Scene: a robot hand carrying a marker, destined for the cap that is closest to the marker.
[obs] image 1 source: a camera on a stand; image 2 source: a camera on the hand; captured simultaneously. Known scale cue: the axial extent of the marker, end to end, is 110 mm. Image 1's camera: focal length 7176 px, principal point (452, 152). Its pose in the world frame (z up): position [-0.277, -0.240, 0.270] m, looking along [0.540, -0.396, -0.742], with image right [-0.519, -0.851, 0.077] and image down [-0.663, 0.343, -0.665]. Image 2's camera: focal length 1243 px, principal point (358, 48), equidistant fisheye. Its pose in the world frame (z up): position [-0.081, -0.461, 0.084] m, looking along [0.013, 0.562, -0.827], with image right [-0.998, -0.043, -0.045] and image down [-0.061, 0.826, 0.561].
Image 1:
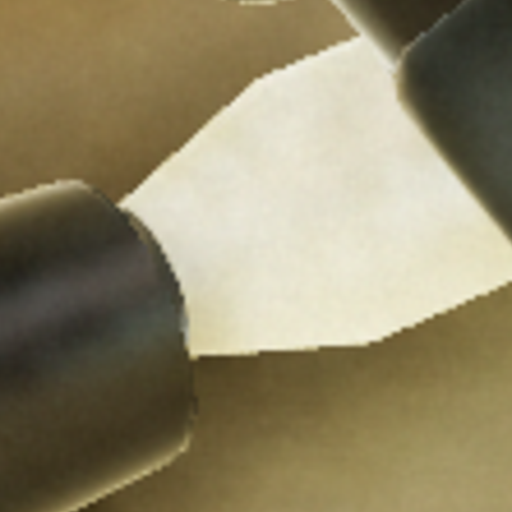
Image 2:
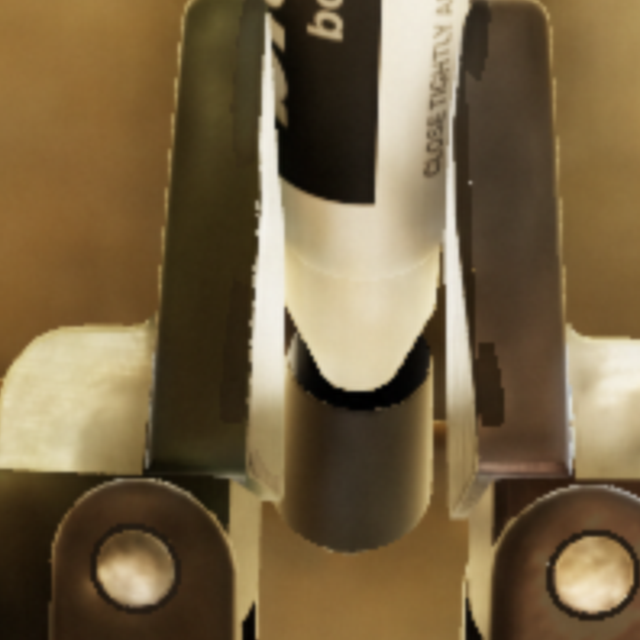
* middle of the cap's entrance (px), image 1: (116, 320)
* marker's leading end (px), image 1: (147, 283)
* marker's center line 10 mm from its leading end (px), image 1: (317, 209)
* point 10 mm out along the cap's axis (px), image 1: (289, 251)
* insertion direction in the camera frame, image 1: [-0.85, 0.34, -0.40]
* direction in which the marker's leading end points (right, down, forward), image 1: [-0.84, 0.36, -0.41]
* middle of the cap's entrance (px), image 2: (359, 358)
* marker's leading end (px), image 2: (358, 360)
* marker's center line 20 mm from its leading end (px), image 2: (362, 213)
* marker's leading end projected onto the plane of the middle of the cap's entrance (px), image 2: (357, 371)
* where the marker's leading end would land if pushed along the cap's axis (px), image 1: (117, 294)

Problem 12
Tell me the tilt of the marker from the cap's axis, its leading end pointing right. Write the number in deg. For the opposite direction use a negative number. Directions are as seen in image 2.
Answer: +1

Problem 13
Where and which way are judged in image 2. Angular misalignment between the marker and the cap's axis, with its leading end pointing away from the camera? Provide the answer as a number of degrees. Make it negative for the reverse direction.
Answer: 0

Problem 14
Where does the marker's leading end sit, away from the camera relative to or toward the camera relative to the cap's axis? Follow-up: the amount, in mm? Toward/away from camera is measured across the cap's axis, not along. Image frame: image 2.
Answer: 1.9 mm toward

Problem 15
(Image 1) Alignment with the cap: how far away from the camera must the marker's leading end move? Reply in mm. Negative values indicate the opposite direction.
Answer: +1.5

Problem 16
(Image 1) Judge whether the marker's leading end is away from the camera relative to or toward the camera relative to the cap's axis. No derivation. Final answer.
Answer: toward
